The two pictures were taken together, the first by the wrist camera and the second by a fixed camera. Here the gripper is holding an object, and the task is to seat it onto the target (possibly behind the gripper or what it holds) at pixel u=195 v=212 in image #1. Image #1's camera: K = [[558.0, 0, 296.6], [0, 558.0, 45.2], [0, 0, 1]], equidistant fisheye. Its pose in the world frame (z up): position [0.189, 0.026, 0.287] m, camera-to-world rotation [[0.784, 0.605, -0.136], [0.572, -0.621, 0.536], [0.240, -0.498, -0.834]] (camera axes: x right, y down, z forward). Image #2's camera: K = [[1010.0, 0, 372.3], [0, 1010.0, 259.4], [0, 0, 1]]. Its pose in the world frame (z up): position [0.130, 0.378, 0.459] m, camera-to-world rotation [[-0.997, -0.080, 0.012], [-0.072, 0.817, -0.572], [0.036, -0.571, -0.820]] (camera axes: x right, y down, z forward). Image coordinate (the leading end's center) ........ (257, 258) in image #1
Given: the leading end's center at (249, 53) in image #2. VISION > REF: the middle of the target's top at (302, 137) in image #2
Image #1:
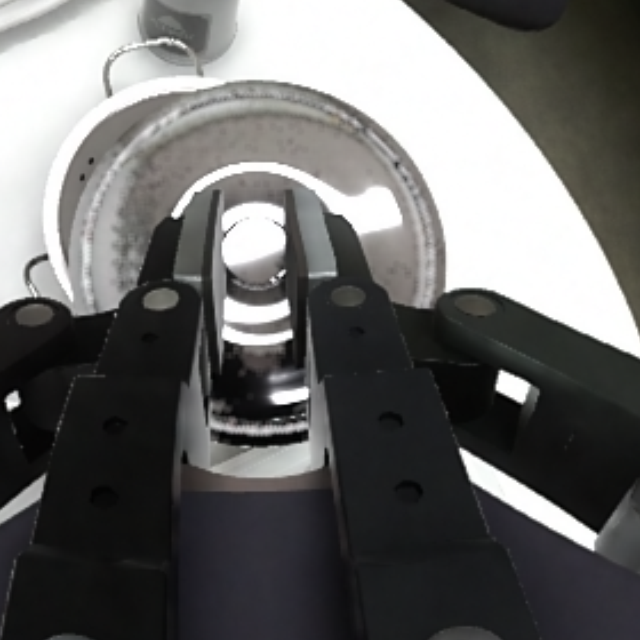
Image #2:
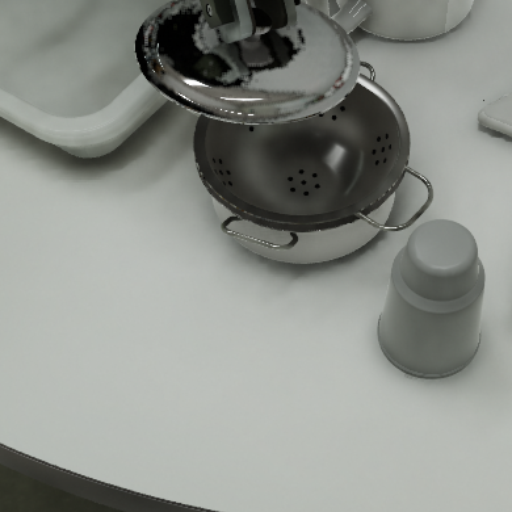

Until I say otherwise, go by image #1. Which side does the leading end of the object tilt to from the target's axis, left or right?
right
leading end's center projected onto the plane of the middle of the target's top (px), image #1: (234, 277)
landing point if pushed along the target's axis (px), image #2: (255, 119)
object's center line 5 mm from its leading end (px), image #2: (250, 43)
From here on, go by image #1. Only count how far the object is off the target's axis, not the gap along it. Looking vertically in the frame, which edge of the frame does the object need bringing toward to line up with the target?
The top edge
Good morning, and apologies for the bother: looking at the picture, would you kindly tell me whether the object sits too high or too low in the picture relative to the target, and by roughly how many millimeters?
Too low, by 21 mm
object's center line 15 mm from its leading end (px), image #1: (256, 253)
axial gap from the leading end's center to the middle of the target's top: 42 mm
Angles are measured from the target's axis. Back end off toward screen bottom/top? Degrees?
Toward screen bottom, 3.8°
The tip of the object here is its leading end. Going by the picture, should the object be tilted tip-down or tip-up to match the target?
tip-down
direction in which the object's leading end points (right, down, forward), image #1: [-0.06, 0.45, 0.89]
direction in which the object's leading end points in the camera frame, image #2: [-0.15, 0.68, 0.71]
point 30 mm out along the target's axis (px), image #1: (203, 188)
